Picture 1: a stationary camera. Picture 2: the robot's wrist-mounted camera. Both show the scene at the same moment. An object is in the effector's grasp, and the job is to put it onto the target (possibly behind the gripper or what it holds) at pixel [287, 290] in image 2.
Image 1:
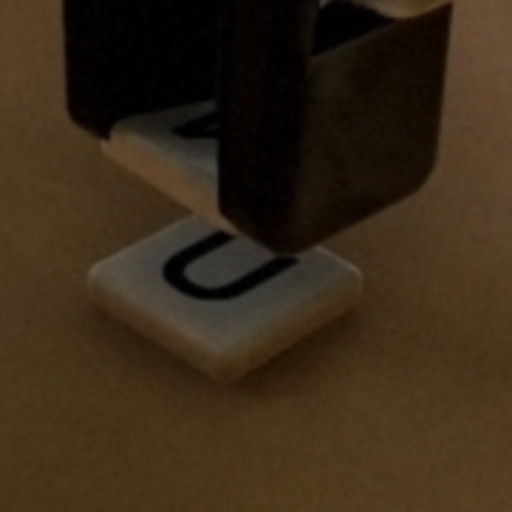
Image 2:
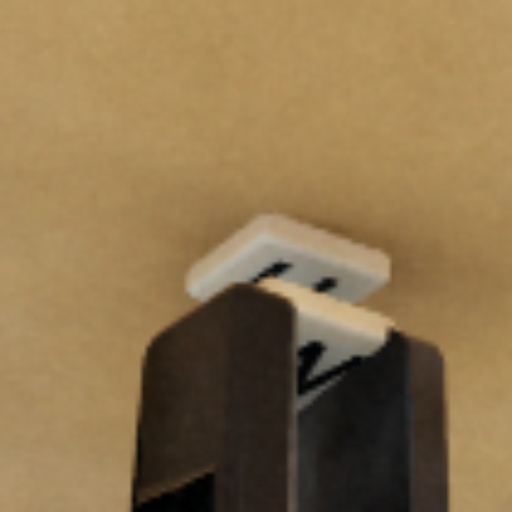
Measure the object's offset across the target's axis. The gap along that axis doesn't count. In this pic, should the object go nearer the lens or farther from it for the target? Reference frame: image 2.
Farther
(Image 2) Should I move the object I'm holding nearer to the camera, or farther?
I should move it farther.
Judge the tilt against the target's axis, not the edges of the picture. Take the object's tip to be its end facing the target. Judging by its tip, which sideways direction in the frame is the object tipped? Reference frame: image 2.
Left
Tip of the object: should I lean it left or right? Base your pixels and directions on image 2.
Right.
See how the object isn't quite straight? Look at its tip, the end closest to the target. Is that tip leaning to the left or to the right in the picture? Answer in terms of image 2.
Left
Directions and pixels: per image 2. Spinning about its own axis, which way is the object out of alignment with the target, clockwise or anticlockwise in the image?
It's out clockwise.
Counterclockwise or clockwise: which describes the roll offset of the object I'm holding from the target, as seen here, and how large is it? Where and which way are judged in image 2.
Clockwise, 2°.
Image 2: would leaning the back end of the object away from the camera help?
yes
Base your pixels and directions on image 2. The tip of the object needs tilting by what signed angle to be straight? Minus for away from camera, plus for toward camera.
+9°
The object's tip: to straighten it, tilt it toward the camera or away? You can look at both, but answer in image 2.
Toward, by 9°.
